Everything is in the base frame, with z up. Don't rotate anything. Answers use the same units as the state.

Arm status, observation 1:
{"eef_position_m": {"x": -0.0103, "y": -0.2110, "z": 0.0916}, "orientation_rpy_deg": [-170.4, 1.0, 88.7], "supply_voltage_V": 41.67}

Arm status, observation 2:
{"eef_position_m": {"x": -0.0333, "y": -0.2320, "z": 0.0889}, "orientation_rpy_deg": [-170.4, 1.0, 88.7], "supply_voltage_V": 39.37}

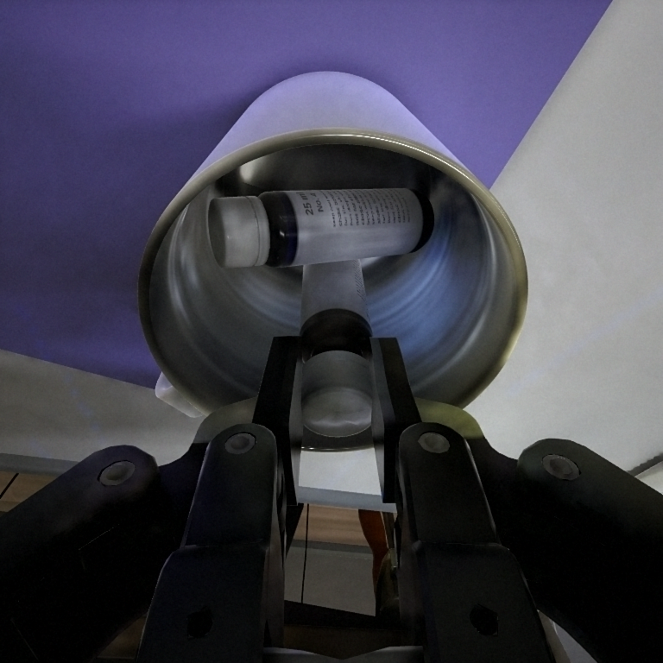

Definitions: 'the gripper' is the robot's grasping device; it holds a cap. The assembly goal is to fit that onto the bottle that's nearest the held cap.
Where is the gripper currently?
{"x": -0.0333, "y": -0.2320, "z": 0.0889}
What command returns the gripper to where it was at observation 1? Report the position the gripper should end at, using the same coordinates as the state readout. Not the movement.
{"x": -0.0103, "y": -0.2110, "z": 0.0916}
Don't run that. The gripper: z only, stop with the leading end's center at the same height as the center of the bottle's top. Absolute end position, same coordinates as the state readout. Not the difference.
{"x": -0.0333, "y": -0.2320, "z": 0.0834}
